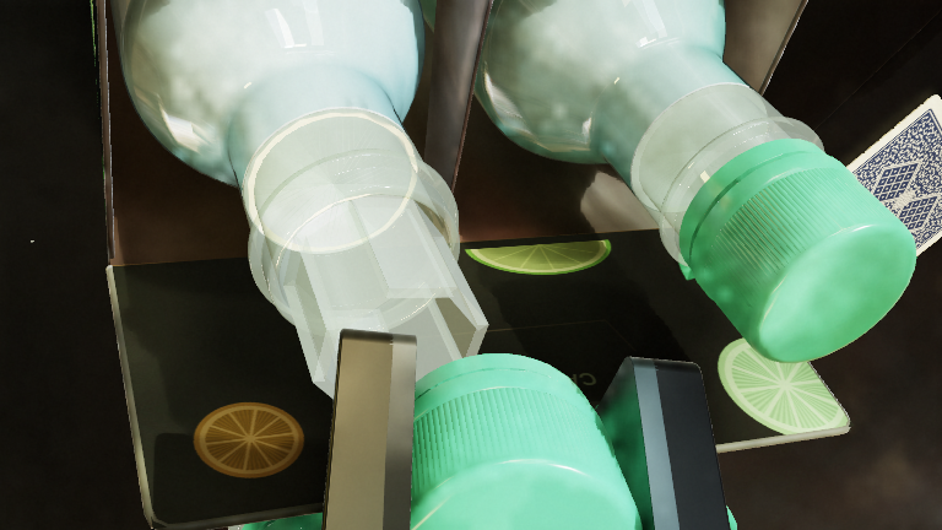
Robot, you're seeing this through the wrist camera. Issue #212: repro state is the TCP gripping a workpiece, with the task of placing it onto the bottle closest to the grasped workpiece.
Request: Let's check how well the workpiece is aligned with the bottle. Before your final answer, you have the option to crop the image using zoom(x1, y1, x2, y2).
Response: zoom(270, 120, 680, 530)
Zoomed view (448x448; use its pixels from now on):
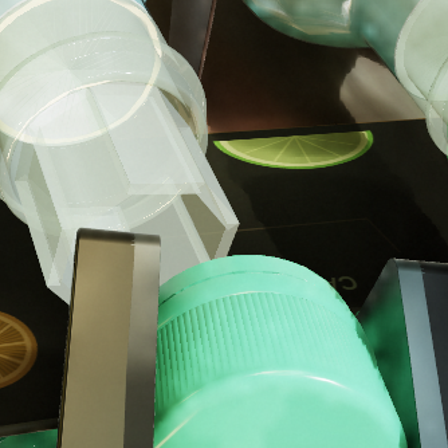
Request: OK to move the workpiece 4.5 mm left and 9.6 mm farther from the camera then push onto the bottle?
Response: Not yet. That move goes the wrong way. Tilt the workpiece's tail end 7° right and 22° farther from the camera, pivoting on its leading end. Shift the workpiece 4.5 mm left and 9.6 mm closer to the camera. Then guide it straight on.
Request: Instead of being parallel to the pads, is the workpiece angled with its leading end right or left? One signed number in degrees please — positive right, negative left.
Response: -1
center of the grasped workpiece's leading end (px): [240, 360]
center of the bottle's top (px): [144, 254]
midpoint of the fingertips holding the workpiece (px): [252, 297]
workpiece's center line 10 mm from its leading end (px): [254, 422]
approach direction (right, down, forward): [-0.34, -0.64, 0.69]
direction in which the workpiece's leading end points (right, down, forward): [-0.11, -0.39, 0.91]
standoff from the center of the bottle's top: 9.7 mm
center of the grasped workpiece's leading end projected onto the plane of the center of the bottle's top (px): [208, 290]
